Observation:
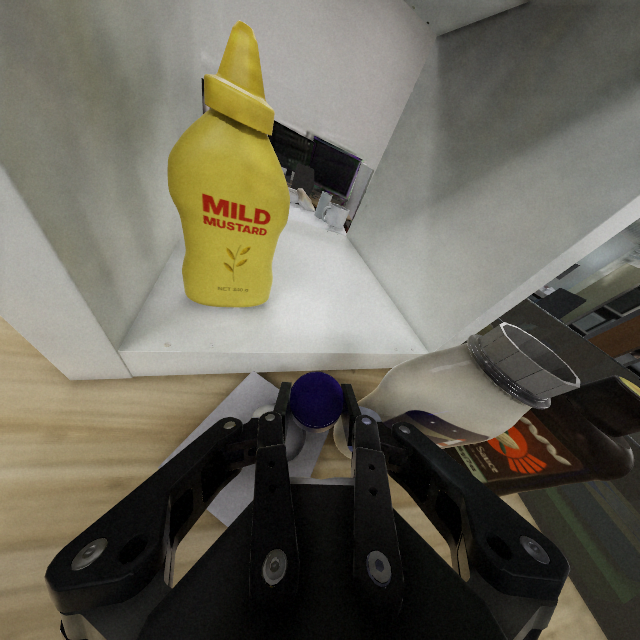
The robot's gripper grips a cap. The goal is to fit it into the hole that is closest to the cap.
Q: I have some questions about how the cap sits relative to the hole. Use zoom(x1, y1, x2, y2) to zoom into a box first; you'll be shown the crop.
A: zoom(260, 350, 400, 490)
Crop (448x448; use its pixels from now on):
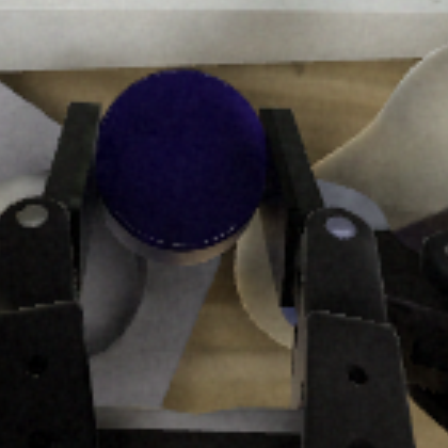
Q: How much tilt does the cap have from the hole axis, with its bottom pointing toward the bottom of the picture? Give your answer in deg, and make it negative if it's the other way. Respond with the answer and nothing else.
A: -5.8
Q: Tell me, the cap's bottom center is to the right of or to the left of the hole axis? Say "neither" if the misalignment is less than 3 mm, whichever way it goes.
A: Right
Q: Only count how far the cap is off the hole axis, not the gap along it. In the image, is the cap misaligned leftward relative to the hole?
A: No
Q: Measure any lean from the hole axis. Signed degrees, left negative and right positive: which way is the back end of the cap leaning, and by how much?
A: -16.2°
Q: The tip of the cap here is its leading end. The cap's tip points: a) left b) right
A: b
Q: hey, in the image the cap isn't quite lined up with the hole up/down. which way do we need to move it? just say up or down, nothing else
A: down
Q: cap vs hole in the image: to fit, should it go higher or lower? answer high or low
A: low
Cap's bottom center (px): (178, 169)
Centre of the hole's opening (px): (72, 264)
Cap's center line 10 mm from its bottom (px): (181, 156)
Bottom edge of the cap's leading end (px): (176, 266)
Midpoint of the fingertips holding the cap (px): (179, 137)
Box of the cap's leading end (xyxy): [94, 89, 261, 266]
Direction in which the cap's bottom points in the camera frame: [-0.07, 0.65, 0.76]
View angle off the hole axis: 18.3°
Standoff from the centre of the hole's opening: 39.2 mm
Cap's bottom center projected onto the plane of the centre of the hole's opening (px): (132, 224)
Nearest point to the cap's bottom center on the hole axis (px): (111, 213)
